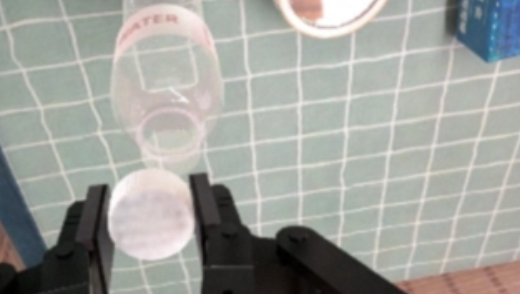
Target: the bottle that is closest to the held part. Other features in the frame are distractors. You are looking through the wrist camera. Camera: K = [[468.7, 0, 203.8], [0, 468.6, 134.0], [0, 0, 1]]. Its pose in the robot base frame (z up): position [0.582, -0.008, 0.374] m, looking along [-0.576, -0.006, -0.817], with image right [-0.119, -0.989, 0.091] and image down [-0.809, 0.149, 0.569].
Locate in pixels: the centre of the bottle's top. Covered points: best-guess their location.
[171, 153]
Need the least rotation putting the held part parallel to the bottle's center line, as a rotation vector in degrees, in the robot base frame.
[-3, -13, 0]
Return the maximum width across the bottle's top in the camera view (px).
60 px
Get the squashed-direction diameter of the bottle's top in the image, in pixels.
48 px
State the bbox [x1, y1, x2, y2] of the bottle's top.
[140, 129, 201, 177]
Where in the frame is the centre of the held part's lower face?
[151, 205]
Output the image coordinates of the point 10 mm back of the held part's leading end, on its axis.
[151, 219]
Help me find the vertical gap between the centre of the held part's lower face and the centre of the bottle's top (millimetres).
34.7 mm
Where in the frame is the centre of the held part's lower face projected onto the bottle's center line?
[174, 209]
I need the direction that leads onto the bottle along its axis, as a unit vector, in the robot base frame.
[0.00, 0.00, -1.00]
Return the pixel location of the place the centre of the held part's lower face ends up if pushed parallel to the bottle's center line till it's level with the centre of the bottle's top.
[151, 149]
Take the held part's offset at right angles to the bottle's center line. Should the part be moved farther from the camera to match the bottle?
Yes
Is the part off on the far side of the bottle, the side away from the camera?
No
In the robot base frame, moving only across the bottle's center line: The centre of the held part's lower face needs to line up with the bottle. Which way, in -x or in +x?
-x
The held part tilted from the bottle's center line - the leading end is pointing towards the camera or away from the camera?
away
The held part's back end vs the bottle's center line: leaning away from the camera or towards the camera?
towards
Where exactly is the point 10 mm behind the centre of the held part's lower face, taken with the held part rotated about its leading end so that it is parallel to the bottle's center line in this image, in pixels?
[151, 224]
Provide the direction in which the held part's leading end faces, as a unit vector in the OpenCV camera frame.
[-0.10, -0.36, 0.93]
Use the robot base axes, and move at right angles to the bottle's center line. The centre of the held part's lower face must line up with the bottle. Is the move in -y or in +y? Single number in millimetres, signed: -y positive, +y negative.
7.7
